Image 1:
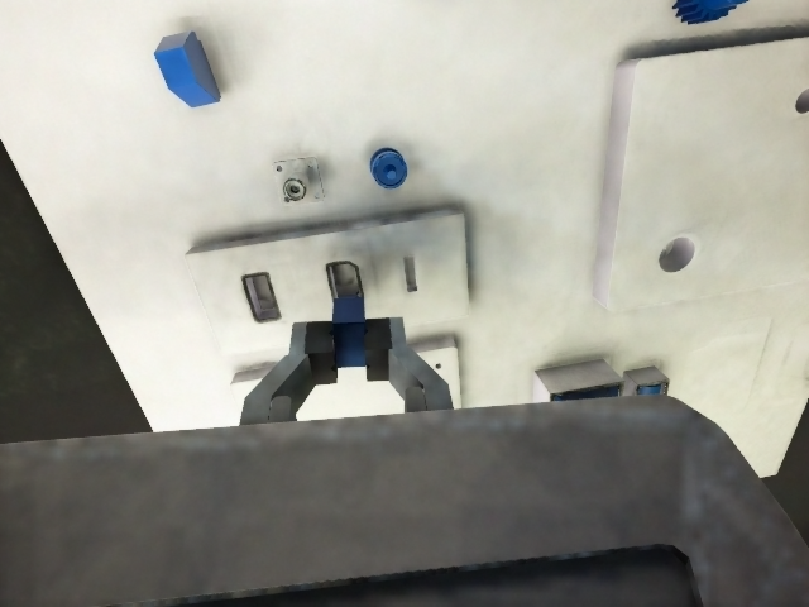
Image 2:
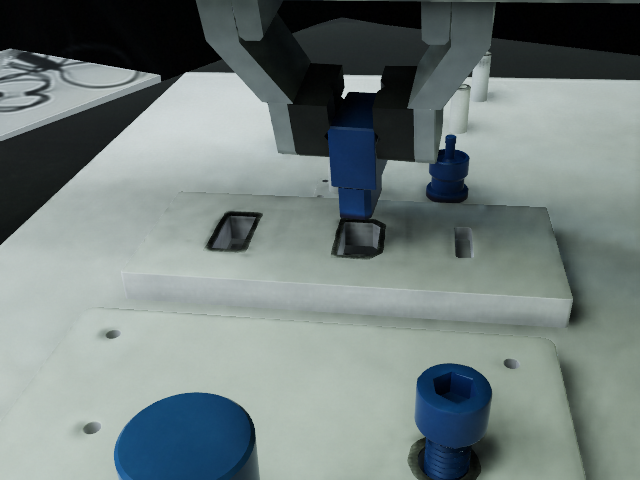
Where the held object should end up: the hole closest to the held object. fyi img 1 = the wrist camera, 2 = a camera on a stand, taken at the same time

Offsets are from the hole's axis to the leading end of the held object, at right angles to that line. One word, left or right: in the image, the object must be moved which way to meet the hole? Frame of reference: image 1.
left
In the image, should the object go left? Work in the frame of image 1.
Yes
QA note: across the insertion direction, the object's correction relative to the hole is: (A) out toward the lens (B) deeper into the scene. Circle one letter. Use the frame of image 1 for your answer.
A
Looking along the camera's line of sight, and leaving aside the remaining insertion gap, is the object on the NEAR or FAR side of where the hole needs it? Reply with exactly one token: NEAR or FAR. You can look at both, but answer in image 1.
FAR
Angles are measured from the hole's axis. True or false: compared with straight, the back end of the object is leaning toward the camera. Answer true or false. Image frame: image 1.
false
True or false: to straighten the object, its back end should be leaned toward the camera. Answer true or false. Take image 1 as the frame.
true
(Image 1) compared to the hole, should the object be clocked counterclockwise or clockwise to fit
counterclockwise
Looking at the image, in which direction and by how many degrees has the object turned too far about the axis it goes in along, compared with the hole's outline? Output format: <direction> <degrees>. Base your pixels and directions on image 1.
clockwise 7
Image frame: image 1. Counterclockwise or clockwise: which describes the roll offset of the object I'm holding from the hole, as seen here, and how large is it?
Clockwise, 7°.
